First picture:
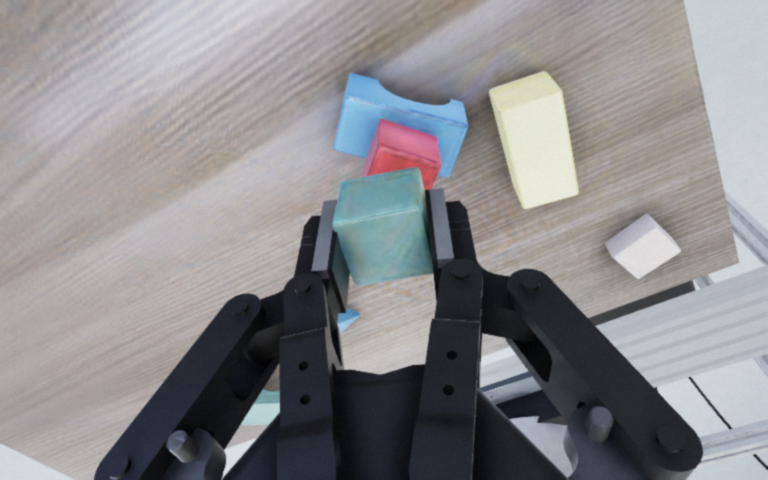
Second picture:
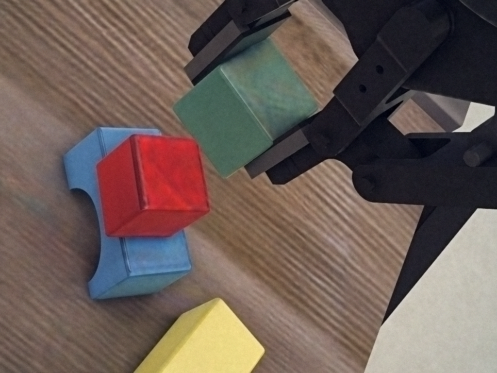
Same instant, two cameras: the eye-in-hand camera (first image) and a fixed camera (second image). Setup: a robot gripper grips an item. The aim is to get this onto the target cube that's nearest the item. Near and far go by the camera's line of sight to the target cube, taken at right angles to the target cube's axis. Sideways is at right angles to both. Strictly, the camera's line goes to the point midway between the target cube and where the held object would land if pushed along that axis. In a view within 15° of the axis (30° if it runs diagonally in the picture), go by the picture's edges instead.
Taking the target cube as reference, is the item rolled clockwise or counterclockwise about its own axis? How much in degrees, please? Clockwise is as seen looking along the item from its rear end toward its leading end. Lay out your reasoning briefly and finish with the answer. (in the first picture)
Across its leading end, its midline runs from (350, 212) to (427, 197)
Matched to the target cube, that would run from (350, 193) to (424, 216)
So it's rolled about 33° counterclockwise
Answer: Counterclockwise, 33 degrees
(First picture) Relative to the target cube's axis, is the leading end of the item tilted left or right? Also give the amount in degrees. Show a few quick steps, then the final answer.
Leading end at (388, 204)
20 mm back along its center line: (387, 235)
If it were straight, that would be at (388, 235)
The difference has a component of 0.9 px left
At about 2.8 px/mm, that's 0.9 / 2.8 = 0.3 mm
Its rear end leans asin(0.3 / 20) = 1° that way, so its leading end points right
Answer: Right, 1 degree
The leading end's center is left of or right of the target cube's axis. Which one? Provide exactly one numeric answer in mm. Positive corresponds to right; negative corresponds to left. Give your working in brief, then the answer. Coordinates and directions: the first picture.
Leading end at (388, 204), target cube at (399, 183)
Gap along the axis ≈ 26.5 mm
Pushed straight on, it lands at (388, 171)
Its miss has a component of 11.0 px left
Scale that way ≈ 2.28 px/mm
Offset = 11.0 / 2.28 = 4.8 mm
Answer: -4.8
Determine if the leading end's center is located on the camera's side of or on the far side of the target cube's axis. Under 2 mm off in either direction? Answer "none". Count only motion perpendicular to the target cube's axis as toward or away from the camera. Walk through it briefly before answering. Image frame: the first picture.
The first picture: leading end at (388, 204), target cube at (399, 183)
The second picture: leading end at (221, 126), target cube at (174, 171)
Let g be the gap along the axis, d the offset away from the first picture's camera, and s the offset to the right in the first picture
s ≈ -4.8 mm
In the first picture it looks 8.1 mm out along the axis: 0.51 g + 0.86 d + 0.02 s = 8.1
In the second picture it looks 22.4 mm out along the axis: 0.64 g - 0.75 d - 0.16 s = 22.4
Solving: g = 26.5 mm, d = -6.2 mm
Answer: Camera's side
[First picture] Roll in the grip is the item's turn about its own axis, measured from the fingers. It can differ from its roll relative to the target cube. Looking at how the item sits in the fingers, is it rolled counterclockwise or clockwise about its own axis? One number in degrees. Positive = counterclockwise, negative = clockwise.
6
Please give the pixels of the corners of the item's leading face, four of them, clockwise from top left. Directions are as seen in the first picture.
(339, 180), (419, 164), (433, 227), (360, 240)
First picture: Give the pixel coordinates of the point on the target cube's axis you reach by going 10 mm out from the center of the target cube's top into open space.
(399, 195)
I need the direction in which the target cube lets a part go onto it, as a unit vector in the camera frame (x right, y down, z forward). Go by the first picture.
[0.01, -0.61, 0.79]
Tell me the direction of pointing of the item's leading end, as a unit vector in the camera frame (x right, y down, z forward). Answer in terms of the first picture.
[0.03, -0.60, 0.80]
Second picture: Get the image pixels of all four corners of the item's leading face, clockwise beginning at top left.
(168, 106), (220, 74), (271, 144), (222, 181)
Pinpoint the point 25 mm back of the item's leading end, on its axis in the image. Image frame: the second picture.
(264, 93)
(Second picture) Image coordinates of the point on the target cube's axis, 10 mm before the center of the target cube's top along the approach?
(189, 161)
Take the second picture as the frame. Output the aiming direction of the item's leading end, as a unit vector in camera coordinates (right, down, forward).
[-0.58, 0.38, 0.72]
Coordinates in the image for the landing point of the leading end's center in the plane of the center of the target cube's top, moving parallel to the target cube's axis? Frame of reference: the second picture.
(180, 155)
